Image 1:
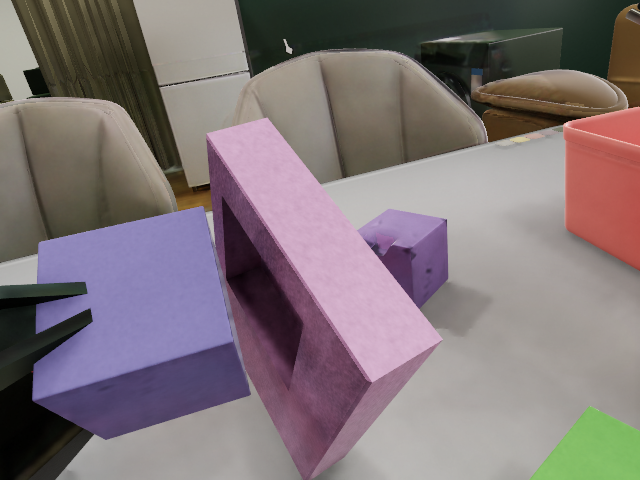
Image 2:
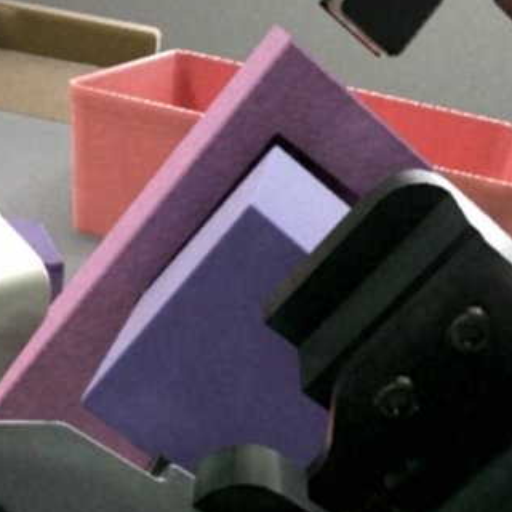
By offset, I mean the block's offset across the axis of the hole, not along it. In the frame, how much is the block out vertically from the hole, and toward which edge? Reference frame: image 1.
2.4 mm, toward the top edge

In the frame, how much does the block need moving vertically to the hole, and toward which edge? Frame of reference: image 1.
2.4 mm, toward the bottom edge

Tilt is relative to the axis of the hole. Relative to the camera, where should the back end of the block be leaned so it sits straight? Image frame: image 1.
Toward the camera

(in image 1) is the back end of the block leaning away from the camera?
yes

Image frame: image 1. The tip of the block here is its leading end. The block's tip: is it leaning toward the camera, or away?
toward

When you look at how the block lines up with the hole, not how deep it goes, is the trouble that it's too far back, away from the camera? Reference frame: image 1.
Yes

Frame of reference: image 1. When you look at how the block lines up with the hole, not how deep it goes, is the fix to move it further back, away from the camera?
No

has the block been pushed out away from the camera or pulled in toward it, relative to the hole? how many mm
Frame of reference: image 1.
pushed out away from the camera, 1.6 mm

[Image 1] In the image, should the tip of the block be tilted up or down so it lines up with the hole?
up

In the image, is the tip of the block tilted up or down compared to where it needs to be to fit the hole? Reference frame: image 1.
down

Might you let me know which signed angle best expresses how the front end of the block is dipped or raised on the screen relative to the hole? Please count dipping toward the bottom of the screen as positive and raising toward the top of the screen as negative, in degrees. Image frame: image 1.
+9°
